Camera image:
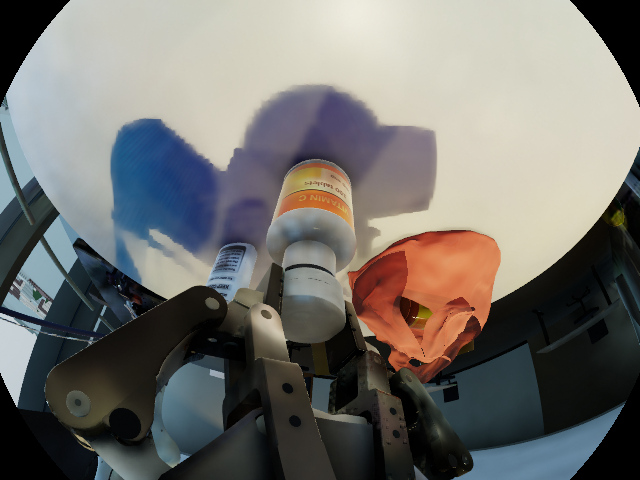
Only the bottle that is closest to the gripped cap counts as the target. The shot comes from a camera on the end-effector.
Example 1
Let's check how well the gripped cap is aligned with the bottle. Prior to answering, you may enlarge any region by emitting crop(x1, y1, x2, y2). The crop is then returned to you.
crop(270, 230, 370, 330)
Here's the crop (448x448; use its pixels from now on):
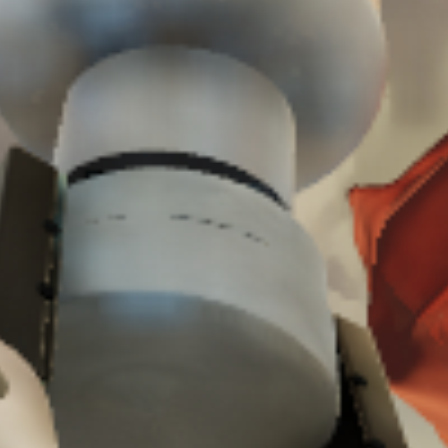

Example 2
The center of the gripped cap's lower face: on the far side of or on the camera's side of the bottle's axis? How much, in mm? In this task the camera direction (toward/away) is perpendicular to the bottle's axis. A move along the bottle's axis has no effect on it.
Far side, 0.6 mm

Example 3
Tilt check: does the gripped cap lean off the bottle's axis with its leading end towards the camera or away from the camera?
Away
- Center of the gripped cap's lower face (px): [167, 289]
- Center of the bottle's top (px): [168, 228]
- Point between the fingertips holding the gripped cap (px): [156, 300]
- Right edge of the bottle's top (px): [293, 240]
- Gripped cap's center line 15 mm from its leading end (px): [158, 386]
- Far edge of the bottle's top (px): [162, 293]
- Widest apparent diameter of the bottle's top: 250 px
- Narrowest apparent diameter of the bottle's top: 141 px
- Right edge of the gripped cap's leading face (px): [325, 303]
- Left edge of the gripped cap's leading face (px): [10, 271]
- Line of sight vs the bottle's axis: 56 degrees
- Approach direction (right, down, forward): [0.05, -0.71, 0.70]
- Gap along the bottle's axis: 8.5 mm
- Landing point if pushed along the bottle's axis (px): [173, 231]
